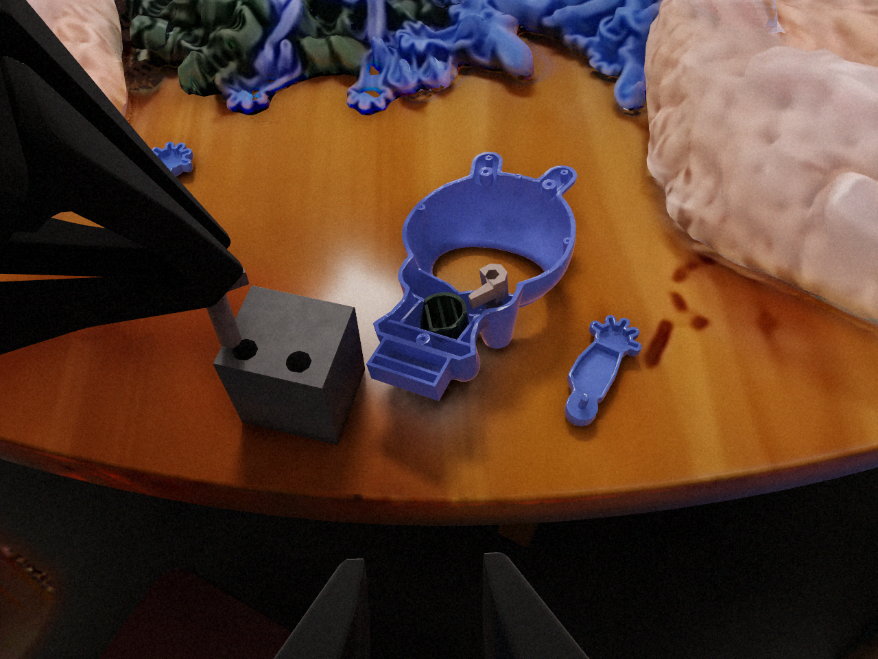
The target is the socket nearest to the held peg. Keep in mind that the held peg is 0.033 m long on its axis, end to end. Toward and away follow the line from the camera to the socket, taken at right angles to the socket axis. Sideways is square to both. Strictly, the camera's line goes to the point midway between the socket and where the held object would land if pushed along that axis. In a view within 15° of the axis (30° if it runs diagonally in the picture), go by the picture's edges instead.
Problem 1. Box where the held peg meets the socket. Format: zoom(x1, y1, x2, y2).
zoom(180, 280, 280, 380)
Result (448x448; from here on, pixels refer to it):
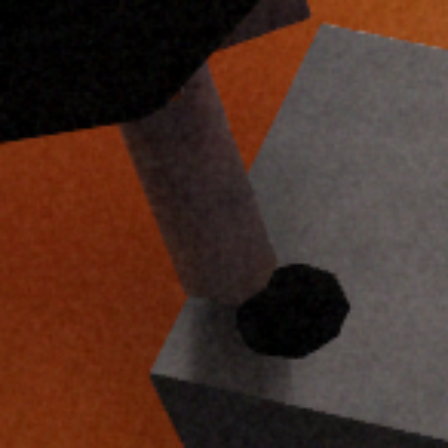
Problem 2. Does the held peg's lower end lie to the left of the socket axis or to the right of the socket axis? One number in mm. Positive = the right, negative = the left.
-2.7
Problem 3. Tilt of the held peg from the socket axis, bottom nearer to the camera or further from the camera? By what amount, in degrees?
nearer, 1°
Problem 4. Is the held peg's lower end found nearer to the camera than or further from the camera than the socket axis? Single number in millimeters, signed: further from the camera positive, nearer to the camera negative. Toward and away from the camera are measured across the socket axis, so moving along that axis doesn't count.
+2.9
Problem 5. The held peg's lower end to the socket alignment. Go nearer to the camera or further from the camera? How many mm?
nearer, 2.9 mm
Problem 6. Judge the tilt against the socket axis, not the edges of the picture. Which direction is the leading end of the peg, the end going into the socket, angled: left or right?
left
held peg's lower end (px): (227, 267)
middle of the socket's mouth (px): (293, 311)
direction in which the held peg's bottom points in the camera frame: [-0.02, 0.57, 0.82]
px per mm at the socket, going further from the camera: 12.3
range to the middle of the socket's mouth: 22.9 cm
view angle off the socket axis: 35°
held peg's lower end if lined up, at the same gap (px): (281, 284)
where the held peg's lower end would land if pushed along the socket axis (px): (239, 294)
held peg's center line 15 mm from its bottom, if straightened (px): (171, 137)
